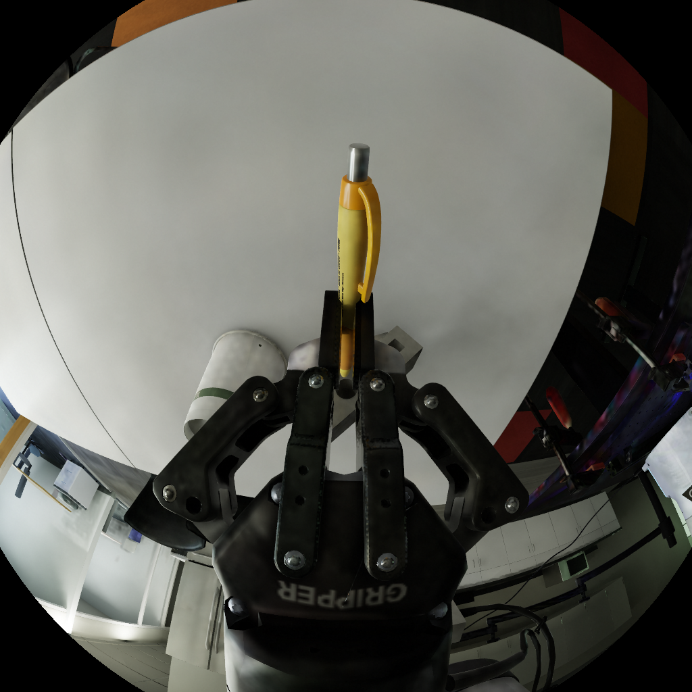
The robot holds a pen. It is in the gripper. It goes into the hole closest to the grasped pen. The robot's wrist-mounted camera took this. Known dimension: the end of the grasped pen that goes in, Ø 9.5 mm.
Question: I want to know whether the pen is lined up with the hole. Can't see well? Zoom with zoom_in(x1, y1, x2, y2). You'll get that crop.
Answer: zoom_in(290, 320, 390, 420)
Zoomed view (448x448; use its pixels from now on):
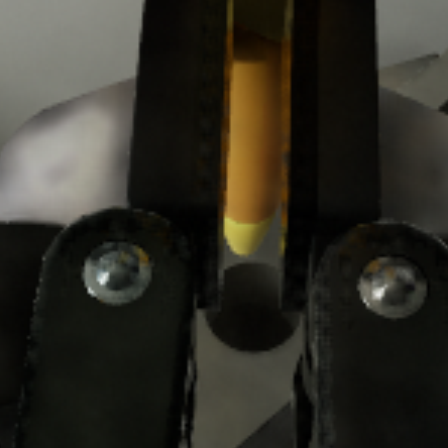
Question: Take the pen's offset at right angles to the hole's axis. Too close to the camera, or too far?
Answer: Too far.
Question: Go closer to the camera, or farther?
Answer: Closer.
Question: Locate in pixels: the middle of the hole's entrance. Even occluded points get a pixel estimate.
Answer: (253, 306)
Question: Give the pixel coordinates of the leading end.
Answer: (244, 243)
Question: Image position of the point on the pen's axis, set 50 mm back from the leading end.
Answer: (257, 46)
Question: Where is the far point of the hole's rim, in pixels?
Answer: (255, 261)
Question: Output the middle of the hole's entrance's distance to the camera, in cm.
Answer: 19.0 cm
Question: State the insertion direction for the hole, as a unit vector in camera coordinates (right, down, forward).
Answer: [-0.02, 0.52, 0.85]
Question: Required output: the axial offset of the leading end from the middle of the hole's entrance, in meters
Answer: 0.013 m
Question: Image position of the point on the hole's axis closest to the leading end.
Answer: (255, 272)
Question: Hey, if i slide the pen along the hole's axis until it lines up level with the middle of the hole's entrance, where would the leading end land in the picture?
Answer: (243, 279)
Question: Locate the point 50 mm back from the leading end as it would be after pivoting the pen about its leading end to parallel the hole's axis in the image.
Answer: (251, 48)
